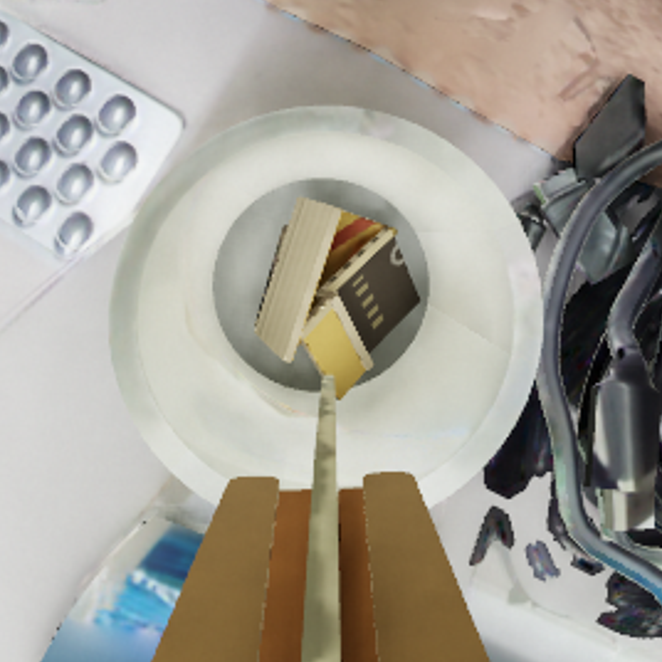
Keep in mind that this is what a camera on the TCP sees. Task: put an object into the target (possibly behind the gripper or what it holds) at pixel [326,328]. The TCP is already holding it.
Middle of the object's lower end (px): (328, 377)
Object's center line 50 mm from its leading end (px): (326, 461)
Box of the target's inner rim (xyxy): [115, 113, 534, 526]
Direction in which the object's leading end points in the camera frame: [-0.04, -0.28, 0.96]
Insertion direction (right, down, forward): [-0.06, -0.30, 0.95]

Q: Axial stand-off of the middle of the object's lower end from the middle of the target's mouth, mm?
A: Can't tell exactly when looking along the axis: roughly 0 to 15 mm. A look from the side would help.
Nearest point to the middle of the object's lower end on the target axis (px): (327, 331)
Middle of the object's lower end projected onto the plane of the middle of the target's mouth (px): (328, 373)

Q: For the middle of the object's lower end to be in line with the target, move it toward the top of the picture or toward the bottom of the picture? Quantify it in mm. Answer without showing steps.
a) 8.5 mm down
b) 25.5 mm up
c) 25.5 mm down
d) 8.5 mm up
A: d

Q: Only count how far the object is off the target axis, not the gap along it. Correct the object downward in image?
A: No

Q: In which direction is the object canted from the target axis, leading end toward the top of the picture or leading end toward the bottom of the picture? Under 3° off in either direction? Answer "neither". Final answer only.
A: neither

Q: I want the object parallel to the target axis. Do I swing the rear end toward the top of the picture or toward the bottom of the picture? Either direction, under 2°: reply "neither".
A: neither

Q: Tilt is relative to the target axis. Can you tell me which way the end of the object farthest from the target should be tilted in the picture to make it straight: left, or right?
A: Right

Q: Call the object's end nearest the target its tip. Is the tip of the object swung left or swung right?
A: It's swung right.
